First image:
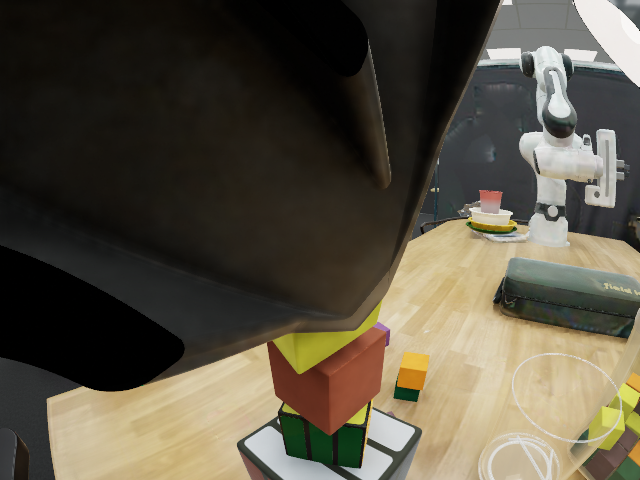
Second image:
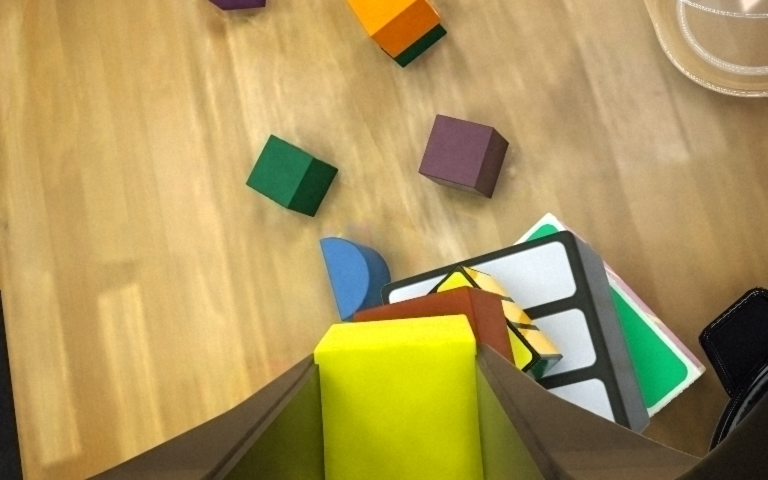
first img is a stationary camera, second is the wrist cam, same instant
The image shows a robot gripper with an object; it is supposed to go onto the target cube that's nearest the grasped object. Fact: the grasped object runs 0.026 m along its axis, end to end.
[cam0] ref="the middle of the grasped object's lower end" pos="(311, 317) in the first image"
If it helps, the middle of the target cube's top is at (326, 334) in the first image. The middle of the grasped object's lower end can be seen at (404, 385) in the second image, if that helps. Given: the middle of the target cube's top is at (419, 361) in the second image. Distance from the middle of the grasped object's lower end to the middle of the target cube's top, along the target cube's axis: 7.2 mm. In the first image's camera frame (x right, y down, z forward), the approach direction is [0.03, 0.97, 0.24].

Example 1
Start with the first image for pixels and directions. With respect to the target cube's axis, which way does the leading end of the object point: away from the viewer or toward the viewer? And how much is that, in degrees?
Away, 23°
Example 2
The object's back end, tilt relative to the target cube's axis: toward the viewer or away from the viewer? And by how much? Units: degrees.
Toward, 23°
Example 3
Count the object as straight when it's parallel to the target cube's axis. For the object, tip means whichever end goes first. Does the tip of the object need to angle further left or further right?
Further right
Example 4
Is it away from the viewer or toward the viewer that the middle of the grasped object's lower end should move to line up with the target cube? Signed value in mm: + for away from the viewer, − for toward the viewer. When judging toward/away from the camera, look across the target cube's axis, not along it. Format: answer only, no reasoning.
1.9
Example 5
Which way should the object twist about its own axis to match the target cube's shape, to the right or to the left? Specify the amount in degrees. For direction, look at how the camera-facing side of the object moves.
Right, 9°
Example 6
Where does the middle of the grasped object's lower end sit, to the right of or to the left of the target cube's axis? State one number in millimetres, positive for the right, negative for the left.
-4.0
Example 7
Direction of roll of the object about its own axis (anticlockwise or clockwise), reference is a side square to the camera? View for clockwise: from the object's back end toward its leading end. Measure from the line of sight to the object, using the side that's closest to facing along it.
Anticlockwise
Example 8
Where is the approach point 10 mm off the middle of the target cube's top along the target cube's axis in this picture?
(325, 304)
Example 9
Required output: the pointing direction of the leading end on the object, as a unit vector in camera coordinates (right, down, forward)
[0.00, 0.80, 0.60]
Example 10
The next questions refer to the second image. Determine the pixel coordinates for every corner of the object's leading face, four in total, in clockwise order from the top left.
(331, 324), (466, 313), (476, 447), (342, 456)
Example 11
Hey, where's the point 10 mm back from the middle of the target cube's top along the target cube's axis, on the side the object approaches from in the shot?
(401, 362)
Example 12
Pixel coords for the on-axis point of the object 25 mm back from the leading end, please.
(400, 422)
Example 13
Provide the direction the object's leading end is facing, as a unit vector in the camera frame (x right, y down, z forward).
[0.05, -0.05, 1.00]
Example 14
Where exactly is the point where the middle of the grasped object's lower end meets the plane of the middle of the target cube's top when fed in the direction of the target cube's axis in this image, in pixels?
(417, 384)
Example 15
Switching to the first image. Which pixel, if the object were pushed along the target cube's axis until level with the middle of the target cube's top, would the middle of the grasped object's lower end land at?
(312, 338)
